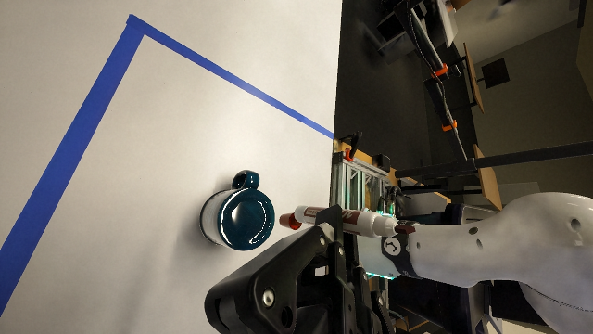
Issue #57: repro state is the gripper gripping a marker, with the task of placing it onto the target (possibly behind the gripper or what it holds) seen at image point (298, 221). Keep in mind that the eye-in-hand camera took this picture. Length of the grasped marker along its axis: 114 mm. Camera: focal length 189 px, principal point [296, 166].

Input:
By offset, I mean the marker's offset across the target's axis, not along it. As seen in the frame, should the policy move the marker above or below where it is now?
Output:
Below

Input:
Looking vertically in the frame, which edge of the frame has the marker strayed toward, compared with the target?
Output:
The top edge

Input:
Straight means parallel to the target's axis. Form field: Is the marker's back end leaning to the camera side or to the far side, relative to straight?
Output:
The back end leans 5° to the camera side.

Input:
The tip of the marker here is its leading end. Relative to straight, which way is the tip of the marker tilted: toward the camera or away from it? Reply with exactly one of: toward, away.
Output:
away

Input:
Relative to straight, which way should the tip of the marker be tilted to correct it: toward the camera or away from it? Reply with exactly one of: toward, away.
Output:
toward

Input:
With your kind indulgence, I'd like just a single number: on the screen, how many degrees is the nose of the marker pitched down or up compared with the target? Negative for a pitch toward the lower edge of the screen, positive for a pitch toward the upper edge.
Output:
+4°

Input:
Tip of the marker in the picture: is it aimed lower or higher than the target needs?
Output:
higher
